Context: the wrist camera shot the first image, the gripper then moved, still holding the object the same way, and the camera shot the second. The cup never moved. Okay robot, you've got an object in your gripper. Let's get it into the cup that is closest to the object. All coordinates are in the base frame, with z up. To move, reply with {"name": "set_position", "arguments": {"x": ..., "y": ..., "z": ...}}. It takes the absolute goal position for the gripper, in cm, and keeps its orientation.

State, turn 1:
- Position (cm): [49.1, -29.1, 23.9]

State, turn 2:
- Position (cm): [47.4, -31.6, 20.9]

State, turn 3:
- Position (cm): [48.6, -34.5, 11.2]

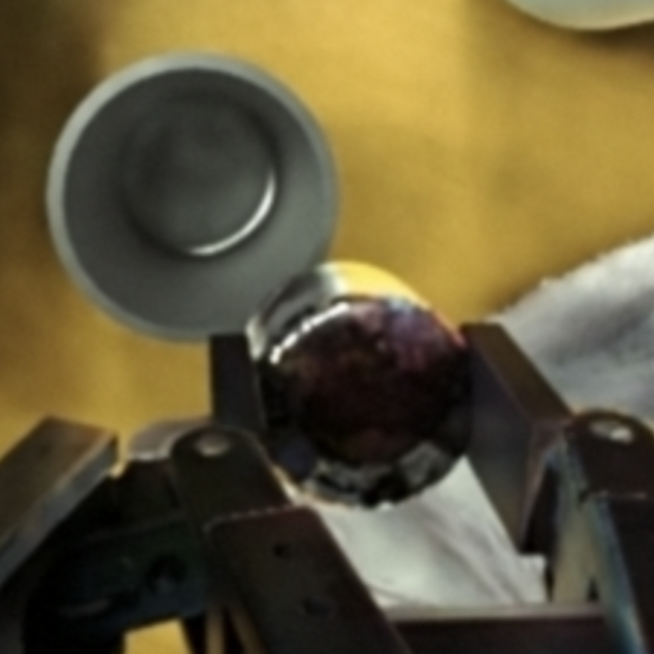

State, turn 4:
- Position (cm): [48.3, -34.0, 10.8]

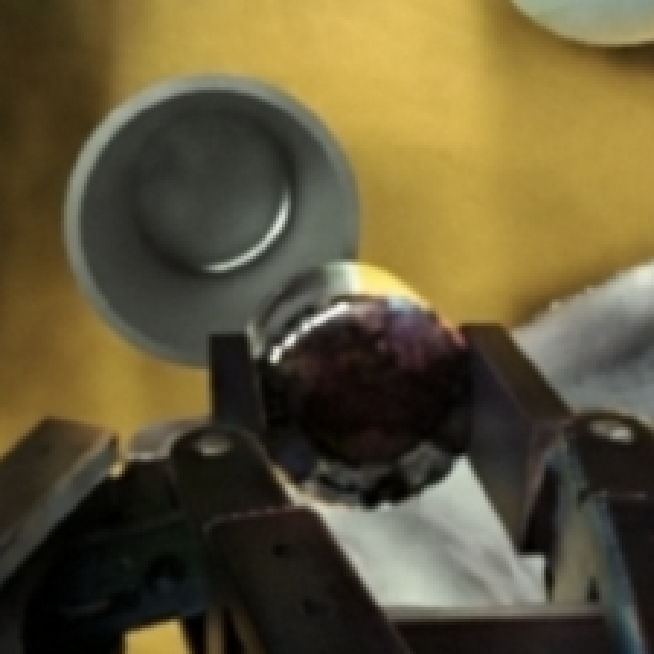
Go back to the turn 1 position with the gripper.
{"name": "set_position", "arguments": {"x": 49.1, "y": -29.1, "z": 23.9}}
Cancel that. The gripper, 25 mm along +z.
{"name": "set_position", "arguments": {"x": 48.3, "y": -34.0, "z": 13.3}}
